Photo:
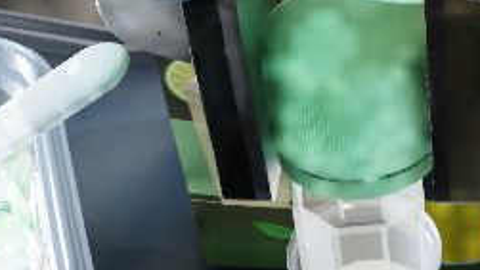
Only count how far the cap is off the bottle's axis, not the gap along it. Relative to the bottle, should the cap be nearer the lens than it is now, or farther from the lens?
Nearer

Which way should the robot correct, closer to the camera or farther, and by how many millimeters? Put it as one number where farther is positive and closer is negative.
-2.8 mm

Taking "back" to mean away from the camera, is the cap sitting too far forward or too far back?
too far back

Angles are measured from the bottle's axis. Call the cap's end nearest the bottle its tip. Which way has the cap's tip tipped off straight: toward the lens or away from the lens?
Toward the lens, by 3°.

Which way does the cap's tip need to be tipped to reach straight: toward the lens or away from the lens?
Away from the lens, by 3°.

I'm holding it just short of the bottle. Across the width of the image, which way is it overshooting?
To the right.

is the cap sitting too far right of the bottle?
yes
